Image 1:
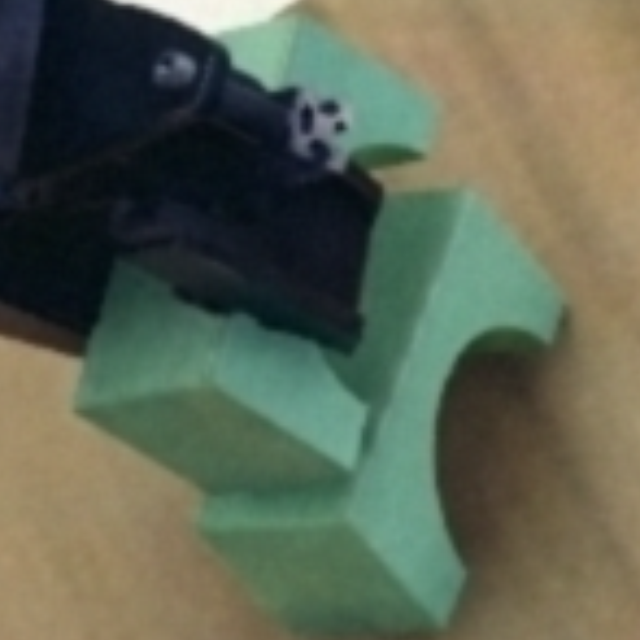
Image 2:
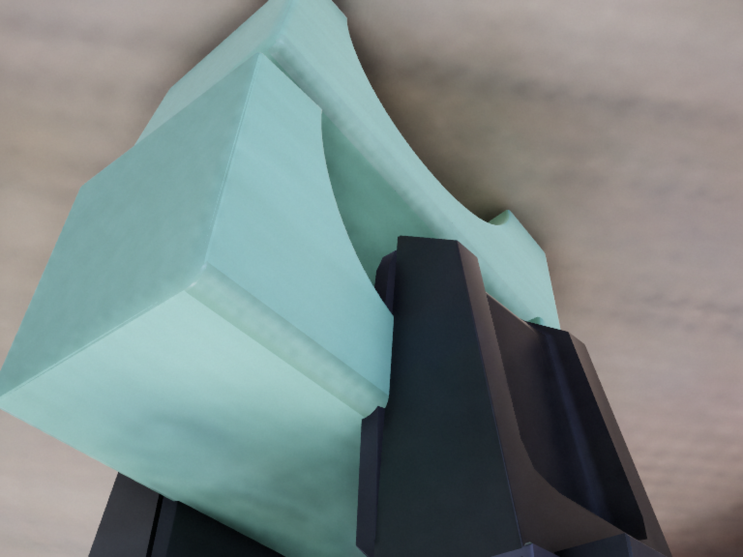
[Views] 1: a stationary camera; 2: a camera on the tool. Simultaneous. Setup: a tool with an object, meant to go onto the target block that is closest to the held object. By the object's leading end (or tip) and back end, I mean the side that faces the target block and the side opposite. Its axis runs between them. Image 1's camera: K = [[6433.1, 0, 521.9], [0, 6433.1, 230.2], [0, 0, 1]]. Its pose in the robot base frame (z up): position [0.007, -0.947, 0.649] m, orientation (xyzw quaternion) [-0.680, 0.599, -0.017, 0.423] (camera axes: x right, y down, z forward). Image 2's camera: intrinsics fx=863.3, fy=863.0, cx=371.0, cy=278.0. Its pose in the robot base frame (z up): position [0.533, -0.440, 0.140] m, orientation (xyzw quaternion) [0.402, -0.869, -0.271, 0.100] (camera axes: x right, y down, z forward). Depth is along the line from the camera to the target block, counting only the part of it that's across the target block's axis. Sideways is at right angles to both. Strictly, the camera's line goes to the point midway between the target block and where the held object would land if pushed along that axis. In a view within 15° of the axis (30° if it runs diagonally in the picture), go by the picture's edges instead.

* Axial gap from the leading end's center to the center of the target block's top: 8.1 mm
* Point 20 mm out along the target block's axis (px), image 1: (259, 272)
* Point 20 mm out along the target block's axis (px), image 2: (343, 370)
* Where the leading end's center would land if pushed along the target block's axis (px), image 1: (355, 332)
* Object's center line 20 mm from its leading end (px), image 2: (336, 412)
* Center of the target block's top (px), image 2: (353, 275)
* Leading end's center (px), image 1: (328, 299)
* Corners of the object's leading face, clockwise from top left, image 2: (80, 184), (259, 44), (585, 357), (411, 426)

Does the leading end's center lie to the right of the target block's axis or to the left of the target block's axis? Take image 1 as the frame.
Right
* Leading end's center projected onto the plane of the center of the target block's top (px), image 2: (356, 244)

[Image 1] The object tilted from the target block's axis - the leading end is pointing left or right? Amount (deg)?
14° right

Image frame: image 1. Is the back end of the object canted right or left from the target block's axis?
Left
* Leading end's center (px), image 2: (352, 277)
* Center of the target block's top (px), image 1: (328, 352)

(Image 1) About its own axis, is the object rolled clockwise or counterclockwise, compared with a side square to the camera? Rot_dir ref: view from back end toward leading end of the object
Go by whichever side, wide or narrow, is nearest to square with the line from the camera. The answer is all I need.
Counterclockwise
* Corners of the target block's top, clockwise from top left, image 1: (314, 194), (471, 181), (344, 519), (183, 526)
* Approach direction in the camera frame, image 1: [0.48, 0.60, 0.64]

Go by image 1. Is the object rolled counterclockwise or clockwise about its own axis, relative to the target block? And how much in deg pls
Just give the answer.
0°

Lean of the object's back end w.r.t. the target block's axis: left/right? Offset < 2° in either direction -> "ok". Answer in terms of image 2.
ok

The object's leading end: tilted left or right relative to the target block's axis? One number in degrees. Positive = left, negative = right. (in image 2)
0
